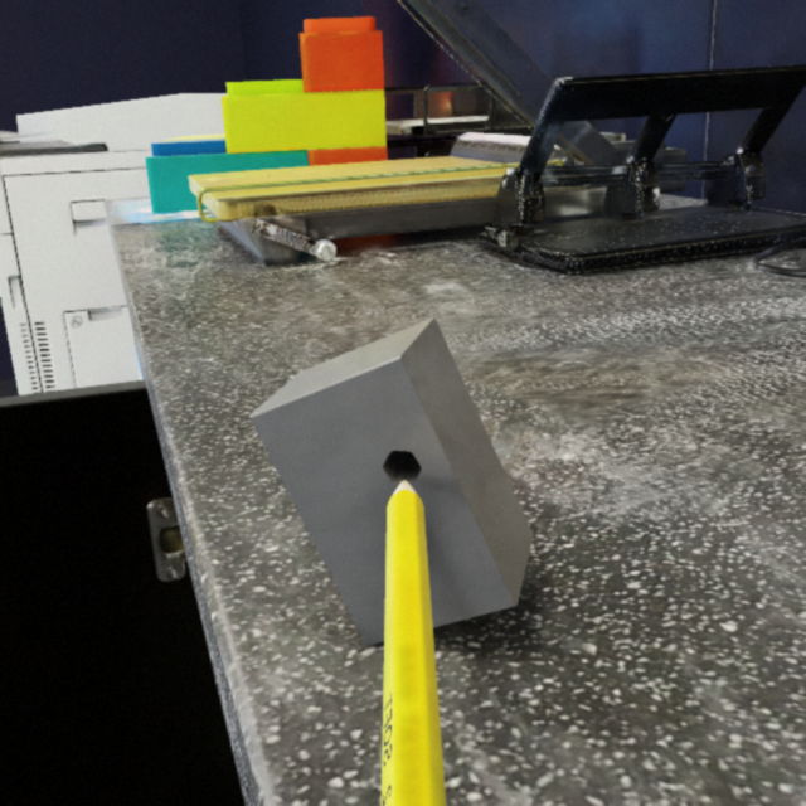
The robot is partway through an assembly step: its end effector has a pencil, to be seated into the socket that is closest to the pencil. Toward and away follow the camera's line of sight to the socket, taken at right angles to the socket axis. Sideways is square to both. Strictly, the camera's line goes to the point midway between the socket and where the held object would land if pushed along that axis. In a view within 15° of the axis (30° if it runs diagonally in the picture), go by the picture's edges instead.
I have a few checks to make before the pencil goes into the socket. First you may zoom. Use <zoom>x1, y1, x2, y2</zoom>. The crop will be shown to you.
<zoom>320, 450, 470, 600</zoom>
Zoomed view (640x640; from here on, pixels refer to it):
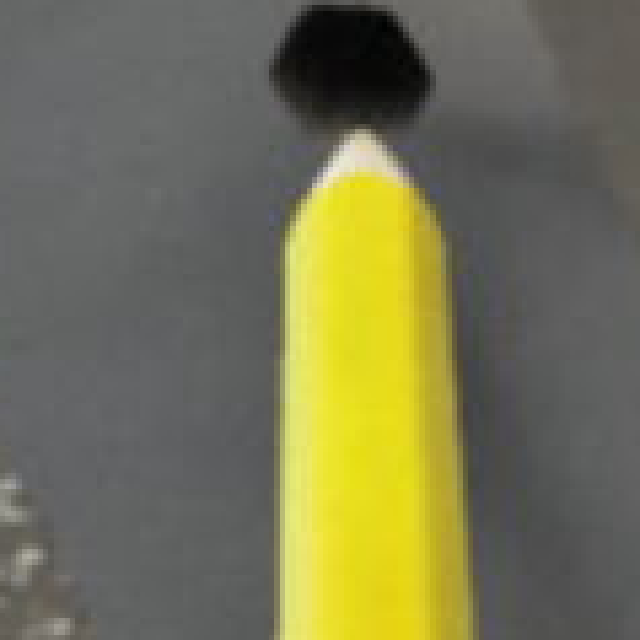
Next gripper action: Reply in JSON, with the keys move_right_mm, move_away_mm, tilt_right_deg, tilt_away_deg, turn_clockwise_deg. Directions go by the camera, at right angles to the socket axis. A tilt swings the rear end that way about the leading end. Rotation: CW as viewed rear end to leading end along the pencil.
{"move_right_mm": -1.8, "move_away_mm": -1.8, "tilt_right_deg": -12, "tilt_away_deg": 9, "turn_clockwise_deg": 0}
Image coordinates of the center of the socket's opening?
(350, 77)
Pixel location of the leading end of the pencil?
(361, 125)
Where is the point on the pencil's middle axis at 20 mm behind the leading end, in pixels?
(366, 296)
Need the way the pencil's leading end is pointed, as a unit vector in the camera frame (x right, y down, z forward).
[-0.01, -0.31, 0.95]
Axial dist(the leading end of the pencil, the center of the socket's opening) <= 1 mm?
Yes
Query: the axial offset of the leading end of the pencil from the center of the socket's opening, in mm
0.5
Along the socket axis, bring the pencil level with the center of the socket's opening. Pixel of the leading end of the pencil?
(364, 121)
